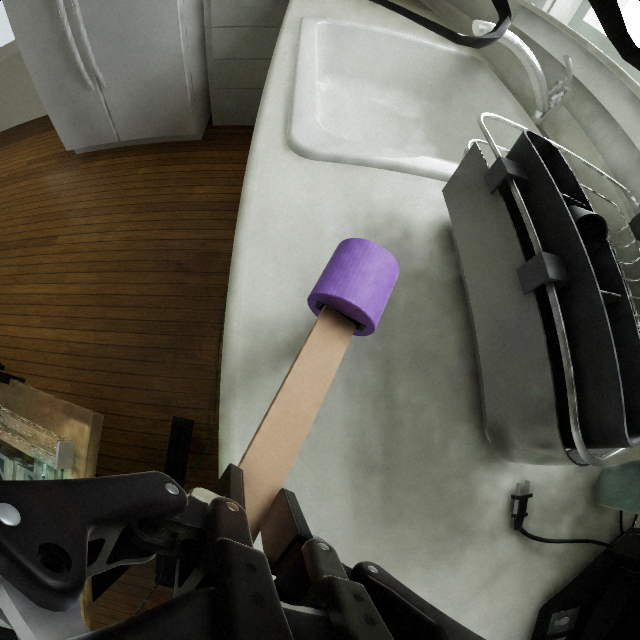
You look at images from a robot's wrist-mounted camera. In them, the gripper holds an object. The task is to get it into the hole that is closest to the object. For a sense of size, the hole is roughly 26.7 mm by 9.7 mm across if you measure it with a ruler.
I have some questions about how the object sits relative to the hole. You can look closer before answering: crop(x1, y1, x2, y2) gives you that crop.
crop(230, 290, 390, 450)
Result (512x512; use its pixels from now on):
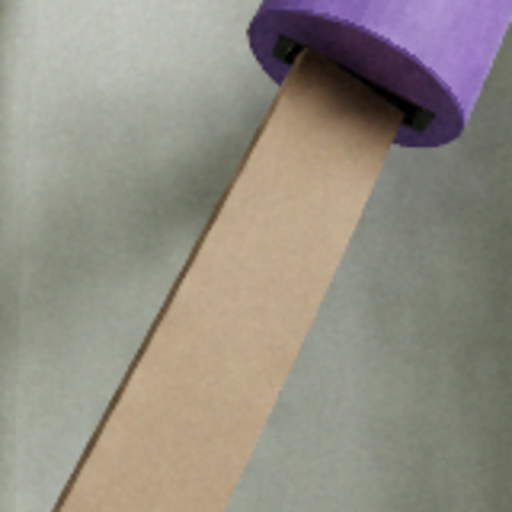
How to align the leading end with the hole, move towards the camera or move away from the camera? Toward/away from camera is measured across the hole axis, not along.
away
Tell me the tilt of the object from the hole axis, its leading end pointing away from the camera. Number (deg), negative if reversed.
12
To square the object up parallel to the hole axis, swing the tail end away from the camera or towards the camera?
away
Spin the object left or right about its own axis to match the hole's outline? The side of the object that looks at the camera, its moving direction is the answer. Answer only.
left
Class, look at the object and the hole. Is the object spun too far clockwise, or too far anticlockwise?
clockwise
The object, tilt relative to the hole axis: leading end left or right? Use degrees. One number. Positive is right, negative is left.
-1
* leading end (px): (351, 84)
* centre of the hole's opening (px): (352, 84)
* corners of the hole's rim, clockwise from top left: (292, 40), (423, 109), (409, 126), (284, 60)
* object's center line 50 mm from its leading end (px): (235, 319)
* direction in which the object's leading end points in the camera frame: [0.39, -0.74, 0.55]
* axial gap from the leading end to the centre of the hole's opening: 1 mm
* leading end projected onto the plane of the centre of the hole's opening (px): (354, 78)
